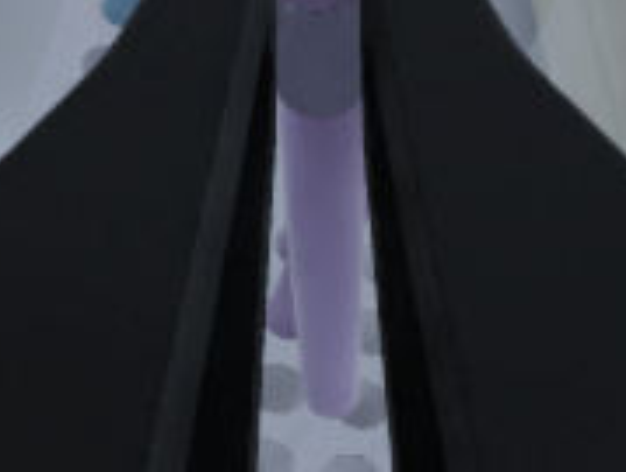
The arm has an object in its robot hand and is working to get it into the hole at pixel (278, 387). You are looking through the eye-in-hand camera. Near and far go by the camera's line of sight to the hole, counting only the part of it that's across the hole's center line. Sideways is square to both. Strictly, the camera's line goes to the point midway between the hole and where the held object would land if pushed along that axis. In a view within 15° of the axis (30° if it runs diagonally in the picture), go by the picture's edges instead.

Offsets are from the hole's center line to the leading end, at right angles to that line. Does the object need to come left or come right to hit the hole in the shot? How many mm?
Left, 7.9 mm

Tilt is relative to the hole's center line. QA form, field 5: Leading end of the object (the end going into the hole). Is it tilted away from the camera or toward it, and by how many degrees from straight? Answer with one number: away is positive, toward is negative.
6°

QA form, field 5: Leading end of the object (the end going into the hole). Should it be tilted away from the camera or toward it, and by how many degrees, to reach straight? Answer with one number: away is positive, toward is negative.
-6°

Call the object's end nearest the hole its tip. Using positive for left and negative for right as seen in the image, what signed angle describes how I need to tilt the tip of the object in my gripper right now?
10°
